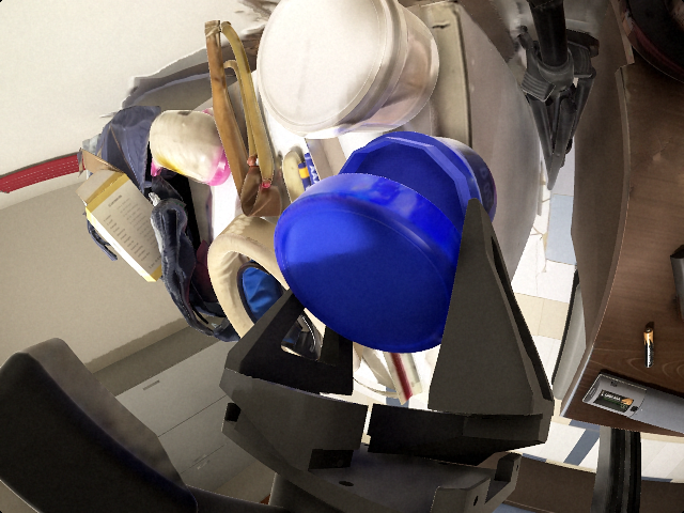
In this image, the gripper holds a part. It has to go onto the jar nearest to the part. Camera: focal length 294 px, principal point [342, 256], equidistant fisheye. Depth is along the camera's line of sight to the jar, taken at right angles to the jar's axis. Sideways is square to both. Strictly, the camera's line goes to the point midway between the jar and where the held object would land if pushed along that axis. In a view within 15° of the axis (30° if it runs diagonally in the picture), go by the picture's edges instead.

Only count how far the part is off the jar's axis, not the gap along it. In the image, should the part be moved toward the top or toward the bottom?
Top

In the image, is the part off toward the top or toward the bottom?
Bottom

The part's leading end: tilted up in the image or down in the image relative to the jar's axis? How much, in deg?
20° up

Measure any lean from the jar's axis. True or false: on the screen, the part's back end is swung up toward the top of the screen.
False

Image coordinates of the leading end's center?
[374, 264]

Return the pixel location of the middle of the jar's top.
[390, 217]

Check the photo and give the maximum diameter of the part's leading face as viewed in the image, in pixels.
195

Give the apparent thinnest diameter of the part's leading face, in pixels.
136

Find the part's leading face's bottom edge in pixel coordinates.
[428, 327]

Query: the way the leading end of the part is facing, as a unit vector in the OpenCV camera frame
[0.47, -0.61, 0.64]

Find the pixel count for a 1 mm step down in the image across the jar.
2.3

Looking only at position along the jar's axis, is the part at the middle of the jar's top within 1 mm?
No

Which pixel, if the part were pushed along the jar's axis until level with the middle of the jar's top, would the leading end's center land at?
[400, 248]

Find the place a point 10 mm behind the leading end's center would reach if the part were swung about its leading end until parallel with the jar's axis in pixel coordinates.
[358, 273]
